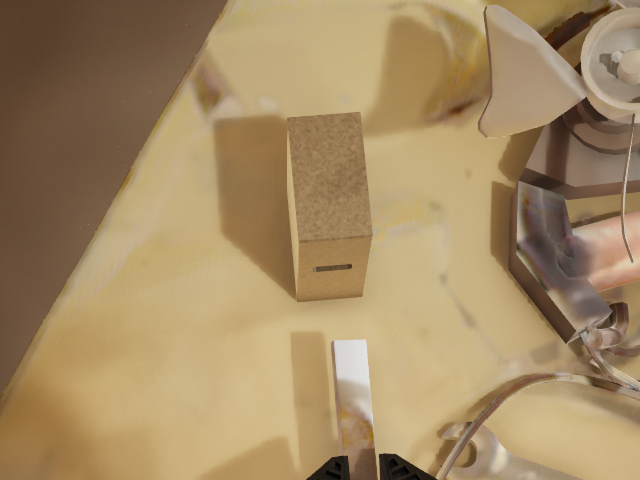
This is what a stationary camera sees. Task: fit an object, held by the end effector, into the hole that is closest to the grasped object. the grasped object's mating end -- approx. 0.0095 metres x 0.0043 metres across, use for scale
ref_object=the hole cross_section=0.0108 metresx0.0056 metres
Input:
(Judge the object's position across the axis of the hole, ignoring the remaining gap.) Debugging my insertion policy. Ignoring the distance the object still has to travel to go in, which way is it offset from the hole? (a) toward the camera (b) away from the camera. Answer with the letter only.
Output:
b
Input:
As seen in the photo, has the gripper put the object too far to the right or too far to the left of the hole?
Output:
It has put it too far to the right.
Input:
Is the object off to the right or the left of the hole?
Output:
It's off to the right.
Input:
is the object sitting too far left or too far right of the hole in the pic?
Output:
too far right
